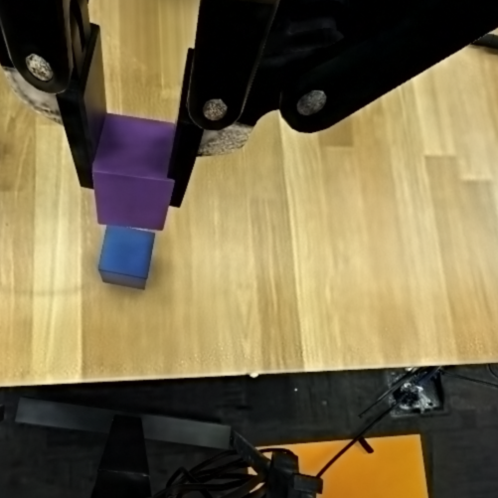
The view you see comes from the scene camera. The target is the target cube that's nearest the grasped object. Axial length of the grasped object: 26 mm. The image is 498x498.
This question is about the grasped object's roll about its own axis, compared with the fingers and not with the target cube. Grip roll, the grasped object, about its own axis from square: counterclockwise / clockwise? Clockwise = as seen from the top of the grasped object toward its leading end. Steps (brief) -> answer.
Across its leading end, its midline runs from x=100, y=198 to x=163, y=205
Square in the fingers, that would run from x=100, y=195 to x=163, y=208
So it's rolled about 6° counterclockwise
Answer: counterclockwise
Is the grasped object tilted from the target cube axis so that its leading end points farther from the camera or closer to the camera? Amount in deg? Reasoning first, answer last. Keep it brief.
Leading end at x=132, y=201
20 mm back along its center line: x=135, y=159
If it were straight, that would be at x=132, y=169
The difference has a component of 11.2 px farther from the camera
At about 2.75 px/mm, that's 11.2 / 2.75 = 4.1 mm
Its top leans asin(4.1 / 20) = 12° that way, so its leading end points closer to the camera
Answer: closer, 12 degrees
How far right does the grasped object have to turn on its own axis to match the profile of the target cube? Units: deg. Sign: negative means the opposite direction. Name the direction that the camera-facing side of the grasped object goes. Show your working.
Across its leading end, its midline runs from x=100, y=198 to x=163, y=205
Matched to the target cube, that would run from x=101, y=195 to x=163, y=208
So it's rolled about 7° right
Answer: -7
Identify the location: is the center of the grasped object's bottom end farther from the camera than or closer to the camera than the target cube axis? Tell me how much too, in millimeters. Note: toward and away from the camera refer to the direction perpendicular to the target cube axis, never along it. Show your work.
Leading end at x=132, y=201, target cube at x=127, y=250
Gap along the axis ≈ 32.5 mm
Pushed straight on, it lands at x=131, y=235
Its miss has a component of 15.4 px farther from the camera
Scale that way ≈ 1.86 px/mm
Offset = 15.4 / 1.86 = 8.3 mm
Answer: farther, 8.3 mm
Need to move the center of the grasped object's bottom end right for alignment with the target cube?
no
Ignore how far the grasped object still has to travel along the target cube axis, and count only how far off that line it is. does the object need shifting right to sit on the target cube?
no
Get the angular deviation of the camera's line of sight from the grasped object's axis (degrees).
41 degrees
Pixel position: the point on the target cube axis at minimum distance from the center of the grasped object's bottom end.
x=126, y=221
